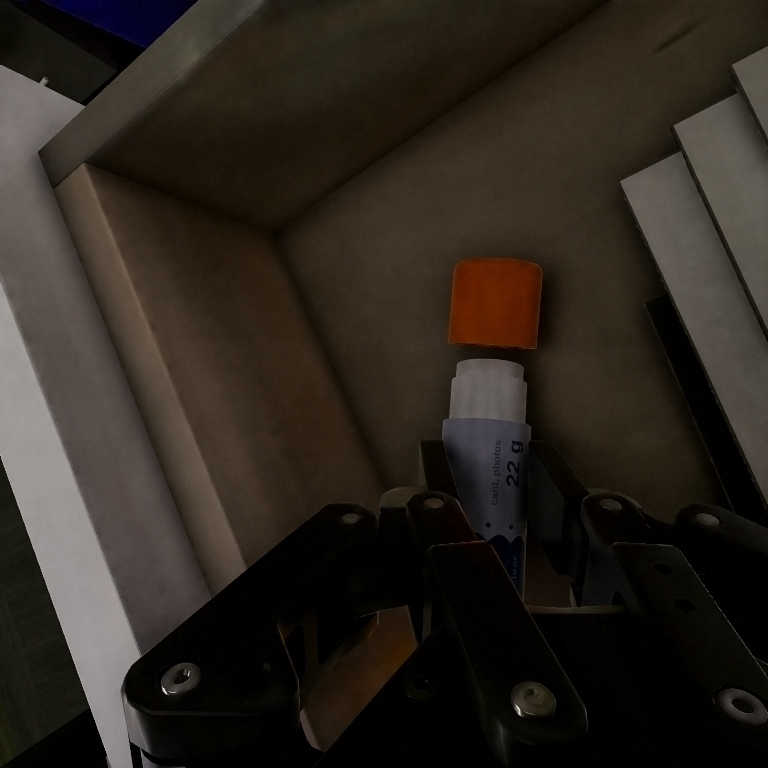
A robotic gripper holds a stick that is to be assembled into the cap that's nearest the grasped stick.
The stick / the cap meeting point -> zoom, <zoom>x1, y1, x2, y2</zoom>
<zoom>360, 330, 660, 630</zoom>
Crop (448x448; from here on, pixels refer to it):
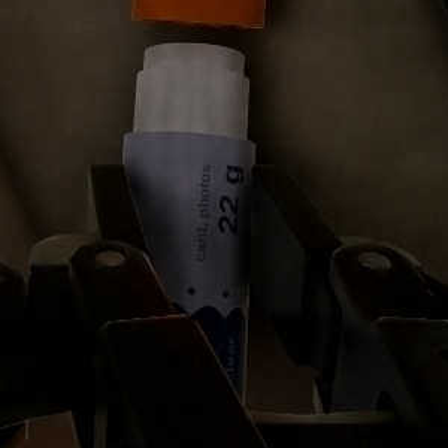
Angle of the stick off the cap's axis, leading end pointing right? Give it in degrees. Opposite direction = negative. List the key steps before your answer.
Leading end at (193, 55)
50 mm back along its center line: (179, 299)
If it were straight, that would be at (174, 287)
The difference has a component of 5.8 px right
At about 4.93 px/mm, that's 5.8 / 4.93 = 1.2 mm
Its back end leans asin(1.2 / 50) = 1° that way, so its leading end points left
Answer: -1
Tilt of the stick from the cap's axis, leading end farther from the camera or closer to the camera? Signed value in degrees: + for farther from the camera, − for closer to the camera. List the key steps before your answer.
If it were straight, the stick would be seen about 91° from end-on
It's seen about 77° from end-on
Its back end leans 91 - 77 = 14° closer to the camera, so its leading end points farther from the camera
Answer: 14
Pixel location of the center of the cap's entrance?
(196, 23)
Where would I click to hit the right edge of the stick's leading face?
(244, 57)
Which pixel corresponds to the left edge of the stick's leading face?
(144, 52)
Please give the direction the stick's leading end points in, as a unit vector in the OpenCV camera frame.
[0.09, -0.98, 0.19]
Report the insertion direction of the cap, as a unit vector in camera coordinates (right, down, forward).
[0.07, -1.00, -0.06]
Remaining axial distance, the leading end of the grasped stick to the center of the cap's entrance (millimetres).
6.6 mm
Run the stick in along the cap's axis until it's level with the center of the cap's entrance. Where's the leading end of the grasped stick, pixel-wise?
(196, 23)
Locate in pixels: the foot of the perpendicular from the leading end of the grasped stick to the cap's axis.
(193, 55)
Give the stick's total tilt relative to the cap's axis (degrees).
14 degrees
